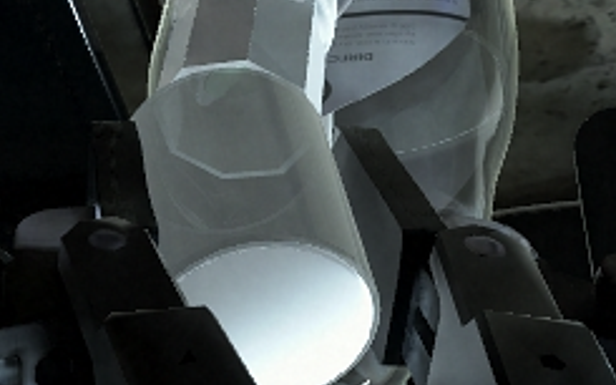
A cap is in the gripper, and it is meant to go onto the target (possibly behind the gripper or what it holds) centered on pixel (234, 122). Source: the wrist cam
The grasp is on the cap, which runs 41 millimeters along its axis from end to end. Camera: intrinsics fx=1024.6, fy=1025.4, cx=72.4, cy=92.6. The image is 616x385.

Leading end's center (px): [221, 155]
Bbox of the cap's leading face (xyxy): [118, 67, 325, 233]
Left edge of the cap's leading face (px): [118, 151]
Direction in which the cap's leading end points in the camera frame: [-0.02, -0.55, 0.84]
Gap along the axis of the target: 10.0 mm
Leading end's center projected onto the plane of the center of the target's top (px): [228, 116]
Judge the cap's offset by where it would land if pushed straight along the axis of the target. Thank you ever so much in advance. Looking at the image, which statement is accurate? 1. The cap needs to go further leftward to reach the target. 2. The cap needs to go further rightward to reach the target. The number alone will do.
2
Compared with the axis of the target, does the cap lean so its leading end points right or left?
Left
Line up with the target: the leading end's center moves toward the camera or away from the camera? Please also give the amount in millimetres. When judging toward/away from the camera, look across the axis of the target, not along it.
Away, 1.3 mm
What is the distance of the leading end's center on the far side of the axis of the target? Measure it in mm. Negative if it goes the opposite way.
-1.3
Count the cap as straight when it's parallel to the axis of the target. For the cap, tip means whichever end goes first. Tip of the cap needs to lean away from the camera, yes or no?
No
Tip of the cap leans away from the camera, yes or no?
Yes
